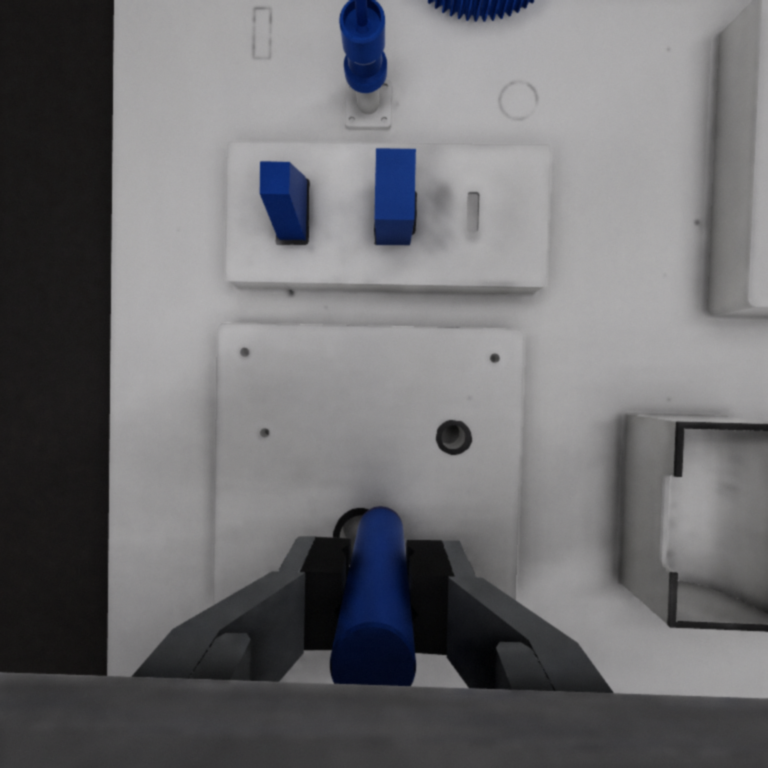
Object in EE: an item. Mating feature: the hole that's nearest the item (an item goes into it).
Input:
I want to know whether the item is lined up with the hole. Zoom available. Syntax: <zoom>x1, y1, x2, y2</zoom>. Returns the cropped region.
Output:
<zoom>250, 440, 520, 710</zoom>
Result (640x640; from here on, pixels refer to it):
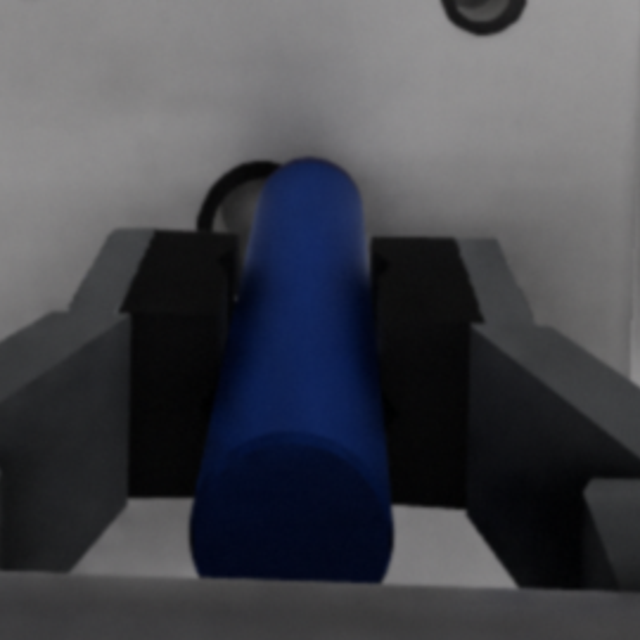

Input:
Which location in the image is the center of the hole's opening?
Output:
[268, 233]

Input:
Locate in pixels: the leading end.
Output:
[309, 208]

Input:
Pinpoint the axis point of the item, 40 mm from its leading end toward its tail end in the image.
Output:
[298, 428]

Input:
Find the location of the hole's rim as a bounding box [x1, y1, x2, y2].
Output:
[212, 177, 323, 288]

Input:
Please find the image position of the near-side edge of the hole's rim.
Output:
[274, 177]

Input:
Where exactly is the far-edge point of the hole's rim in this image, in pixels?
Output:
[261, 288]

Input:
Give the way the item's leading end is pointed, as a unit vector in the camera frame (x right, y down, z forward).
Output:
[0.01, 0.00, 1.00]

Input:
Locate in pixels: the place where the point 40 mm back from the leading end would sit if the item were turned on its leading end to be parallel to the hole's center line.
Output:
[296, 433]

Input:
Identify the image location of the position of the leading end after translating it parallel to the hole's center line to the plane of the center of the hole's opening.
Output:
[310, 203]

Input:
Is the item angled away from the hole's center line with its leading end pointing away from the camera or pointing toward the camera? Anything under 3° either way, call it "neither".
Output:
neither

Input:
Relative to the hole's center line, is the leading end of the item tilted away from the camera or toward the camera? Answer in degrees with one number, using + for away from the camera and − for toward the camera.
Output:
+0.7

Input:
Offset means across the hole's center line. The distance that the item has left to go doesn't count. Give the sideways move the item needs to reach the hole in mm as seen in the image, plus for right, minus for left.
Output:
-5.9 mm

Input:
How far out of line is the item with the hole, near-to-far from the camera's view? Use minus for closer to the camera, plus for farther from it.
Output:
-5.3 mm

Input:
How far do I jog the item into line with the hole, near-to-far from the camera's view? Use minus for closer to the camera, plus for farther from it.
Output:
+5.3 mm

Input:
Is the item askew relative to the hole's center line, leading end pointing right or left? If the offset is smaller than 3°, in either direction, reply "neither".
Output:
neither
